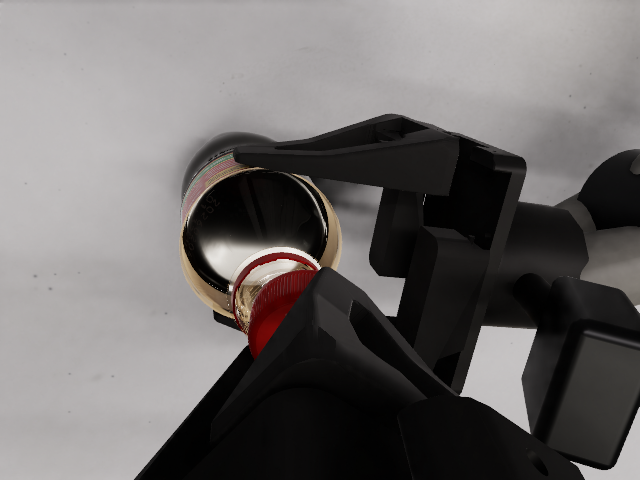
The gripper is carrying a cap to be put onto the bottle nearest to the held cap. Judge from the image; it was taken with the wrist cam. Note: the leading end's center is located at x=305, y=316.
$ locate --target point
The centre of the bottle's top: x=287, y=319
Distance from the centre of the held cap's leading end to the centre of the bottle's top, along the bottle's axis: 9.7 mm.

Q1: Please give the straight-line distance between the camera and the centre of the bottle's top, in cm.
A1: 16.8 cm
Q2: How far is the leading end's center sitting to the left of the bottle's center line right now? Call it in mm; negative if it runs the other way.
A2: -5.2
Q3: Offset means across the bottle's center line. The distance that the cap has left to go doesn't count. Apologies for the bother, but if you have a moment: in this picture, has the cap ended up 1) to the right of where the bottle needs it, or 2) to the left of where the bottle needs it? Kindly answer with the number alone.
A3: 1
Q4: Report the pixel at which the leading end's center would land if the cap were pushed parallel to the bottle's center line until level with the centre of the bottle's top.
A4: x=299, y=300
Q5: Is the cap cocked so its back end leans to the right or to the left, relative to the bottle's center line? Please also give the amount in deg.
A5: left, 12°
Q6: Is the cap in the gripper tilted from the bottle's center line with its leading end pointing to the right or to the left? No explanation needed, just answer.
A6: right
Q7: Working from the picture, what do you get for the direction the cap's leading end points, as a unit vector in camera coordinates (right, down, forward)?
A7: [-0.02, -0.44, 0.90]
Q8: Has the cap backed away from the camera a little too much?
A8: No
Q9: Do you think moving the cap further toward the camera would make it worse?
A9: Yes
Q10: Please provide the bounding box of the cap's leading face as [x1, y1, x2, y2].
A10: [251, 268, 360, 360]
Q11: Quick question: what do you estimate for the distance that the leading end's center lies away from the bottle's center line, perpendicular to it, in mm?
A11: 6.9 mm
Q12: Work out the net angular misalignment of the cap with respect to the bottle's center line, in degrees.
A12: 12°
